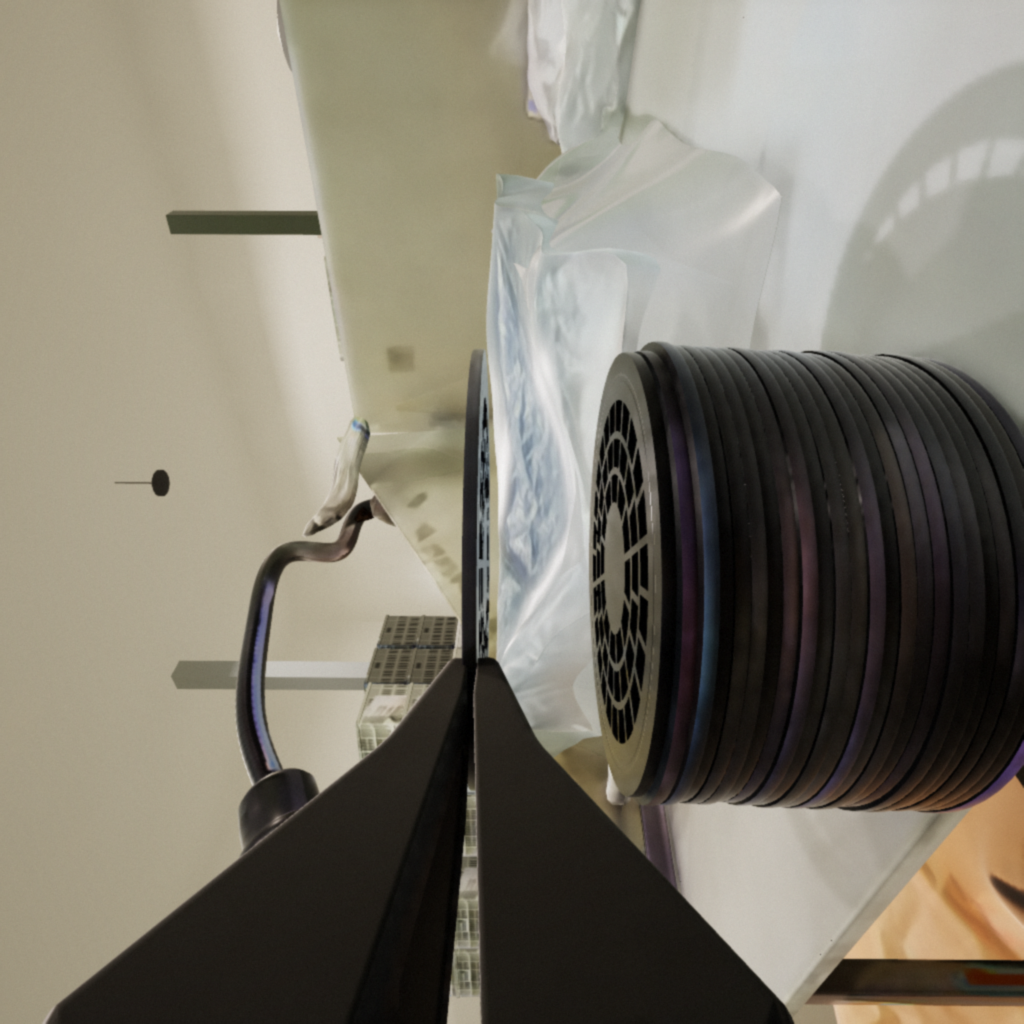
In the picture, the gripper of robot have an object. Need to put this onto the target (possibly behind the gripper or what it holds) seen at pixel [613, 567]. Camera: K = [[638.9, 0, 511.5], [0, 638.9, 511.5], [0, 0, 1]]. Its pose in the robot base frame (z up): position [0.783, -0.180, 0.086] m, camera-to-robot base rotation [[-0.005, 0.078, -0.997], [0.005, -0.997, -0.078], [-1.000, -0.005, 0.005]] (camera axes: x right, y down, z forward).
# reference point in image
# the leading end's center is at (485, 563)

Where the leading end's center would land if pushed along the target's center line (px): (612, 564)

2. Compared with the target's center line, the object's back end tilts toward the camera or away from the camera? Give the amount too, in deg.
Toward, 1 degree

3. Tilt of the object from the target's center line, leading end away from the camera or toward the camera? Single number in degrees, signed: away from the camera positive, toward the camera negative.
1

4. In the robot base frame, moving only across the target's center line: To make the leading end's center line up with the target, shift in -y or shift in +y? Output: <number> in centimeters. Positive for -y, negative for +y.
0.1

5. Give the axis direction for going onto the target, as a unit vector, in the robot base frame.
[0.00, 0.00, -1.00]
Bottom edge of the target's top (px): (614, 785)
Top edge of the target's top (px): (611, 362)

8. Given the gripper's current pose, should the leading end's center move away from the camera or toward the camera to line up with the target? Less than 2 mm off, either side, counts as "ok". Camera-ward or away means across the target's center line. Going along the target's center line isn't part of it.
ok

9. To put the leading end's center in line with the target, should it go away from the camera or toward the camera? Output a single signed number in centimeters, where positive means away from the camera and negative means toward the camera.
-0.1
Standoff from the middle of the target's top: 3.1 cm
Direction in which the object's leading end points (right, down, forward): [1.00, 0.00, 0.01]

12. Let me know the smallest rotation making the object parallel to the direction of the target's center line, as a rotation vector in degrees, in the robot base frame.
[0, -1, 0]
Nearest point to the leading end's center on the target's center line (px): (485, 567)
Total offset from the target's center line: 0.1 cm
